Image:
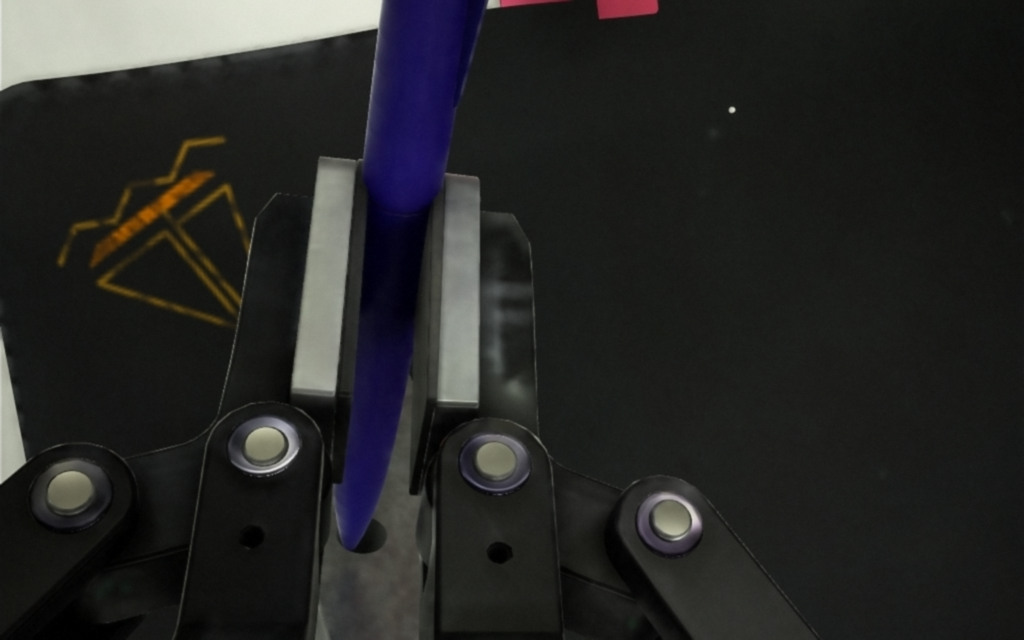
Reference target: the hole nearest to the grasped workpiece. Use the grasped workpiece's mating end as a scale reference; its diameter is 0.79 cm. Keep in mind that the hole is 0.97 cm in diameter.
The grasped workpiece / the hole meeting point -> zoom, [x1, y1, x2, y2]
[210, 380, 470, 640]
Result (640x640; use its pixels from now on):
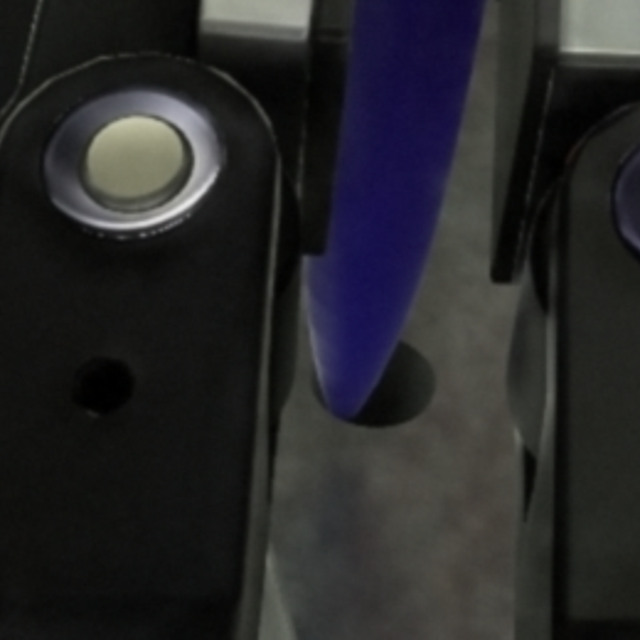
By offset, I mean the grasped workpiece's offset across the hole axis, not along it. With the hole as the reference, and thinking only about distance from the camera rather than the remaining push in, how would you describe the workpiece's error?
Closer to the camera than the target
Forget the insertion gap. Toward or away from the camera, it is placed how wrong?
Too much toward the camera
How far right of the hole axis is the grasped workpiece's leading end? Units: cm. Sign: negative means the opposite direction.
-0.19
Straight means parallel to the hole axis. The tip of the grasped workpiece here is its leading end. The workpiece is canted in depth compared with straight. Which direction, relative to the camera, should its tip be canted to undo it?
Toward the camera
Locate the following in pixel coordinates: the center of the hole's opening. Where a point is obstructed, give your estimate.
(373, 380)
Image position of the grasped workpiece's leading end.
(343, 405)
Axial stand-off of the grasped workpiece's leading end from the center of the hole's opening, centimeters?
0.30 cm
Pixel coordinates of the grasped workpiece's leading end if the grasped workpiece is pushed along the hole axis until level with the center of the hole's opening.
(339, 432)
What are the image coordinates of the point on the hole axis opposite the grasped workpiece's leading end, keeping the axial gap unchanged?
(377, 353)
